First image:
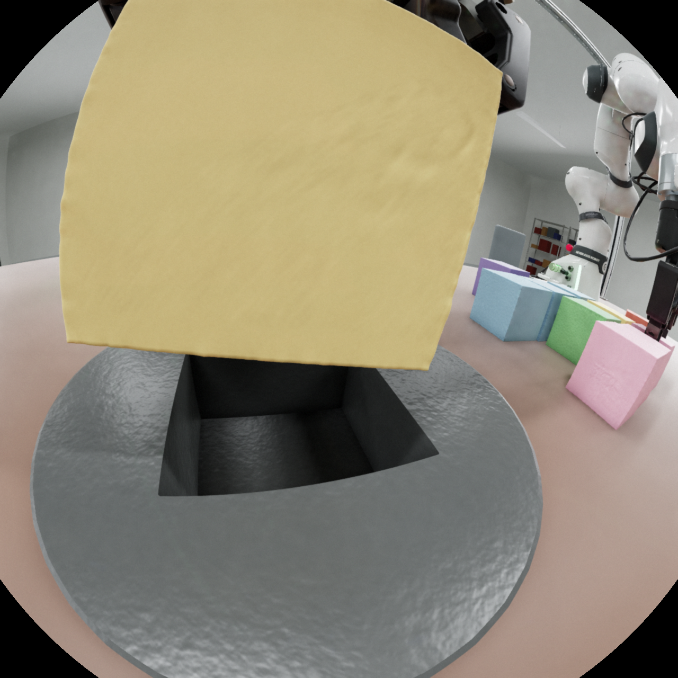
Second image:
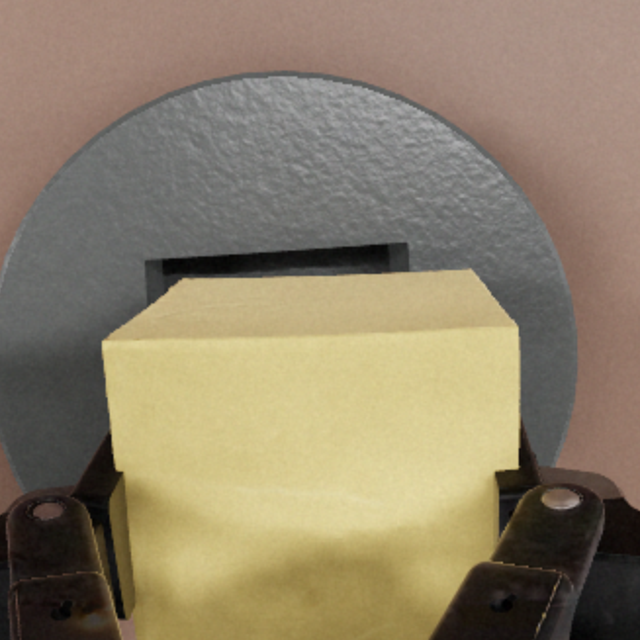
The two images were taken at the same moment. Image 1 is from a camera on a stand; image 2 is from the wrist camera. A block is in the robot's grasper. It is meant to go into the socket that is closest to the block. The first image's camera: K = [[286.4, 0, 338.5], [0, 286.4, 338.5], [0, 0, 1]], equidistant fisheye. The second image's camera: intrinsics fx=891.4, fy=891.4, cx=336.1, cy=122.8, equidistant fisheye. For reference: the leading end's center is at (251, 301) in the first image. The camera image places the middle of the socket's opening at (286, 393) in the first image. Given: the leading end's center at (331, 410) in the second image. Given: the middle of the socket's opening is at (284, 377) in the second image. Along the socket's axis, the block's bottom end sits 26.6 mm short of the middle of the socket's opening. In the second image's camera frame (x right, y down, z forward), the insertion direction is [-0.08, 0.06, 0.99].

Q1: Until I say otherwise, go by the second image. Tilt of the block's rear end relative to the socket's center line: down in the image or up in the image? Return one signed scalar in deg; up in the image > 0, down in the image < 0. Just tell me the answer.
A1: -3

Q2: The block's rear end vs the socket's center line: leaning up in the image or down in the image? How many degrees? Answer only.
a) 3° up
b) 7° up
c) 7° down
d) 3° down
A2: d

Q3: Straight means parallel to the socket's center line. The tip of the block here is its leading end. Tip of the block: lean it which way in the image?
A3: Left

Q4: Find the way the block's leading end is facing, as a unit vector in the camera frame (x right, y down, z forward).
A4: [0.04, 0.01, 1.00]

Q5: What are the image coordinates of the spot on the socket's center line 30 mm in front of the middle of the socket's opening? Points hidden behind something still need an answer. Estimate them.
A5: (288, 409)

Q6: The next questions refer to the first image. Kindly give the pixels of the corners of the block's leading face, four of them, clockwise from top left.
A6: (64, 344), (161, 266), (336, 287), (430, 371)

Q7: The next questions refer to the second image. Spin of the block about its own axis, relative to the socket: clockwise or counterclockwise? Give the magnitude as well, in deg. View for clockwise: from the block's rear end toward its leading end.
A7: Clockwise, 1°

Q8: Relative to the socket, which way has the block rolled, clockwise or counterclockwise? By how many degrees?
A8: Clockwise, 1°

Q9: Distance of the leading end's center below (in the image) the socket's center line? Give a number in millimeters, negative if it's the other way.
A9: 1

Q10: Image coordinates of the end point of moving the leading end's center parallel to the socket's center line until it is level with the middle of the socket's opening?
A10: (323, 382)

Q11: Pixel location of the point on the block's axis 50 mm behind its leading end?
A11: (317, 503)

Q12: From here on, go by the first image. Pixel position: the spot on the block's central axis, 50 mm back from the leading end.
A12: (296, 98)

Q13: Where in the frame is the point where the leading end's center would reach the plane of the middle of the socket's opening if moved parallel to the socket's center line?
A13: (253, 391)

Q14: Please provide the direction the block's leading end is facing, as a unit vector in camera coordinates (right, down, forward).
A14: [-0.22, 0.91, 0.36]

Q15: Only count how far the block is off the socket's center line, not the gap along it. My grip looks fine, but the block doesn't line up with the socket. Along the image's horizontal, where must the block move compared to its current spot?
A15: To the right of it.

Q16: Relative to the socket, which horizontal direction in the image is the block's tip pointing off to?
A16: Left

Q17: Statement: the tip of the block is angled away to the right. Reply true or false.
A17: false
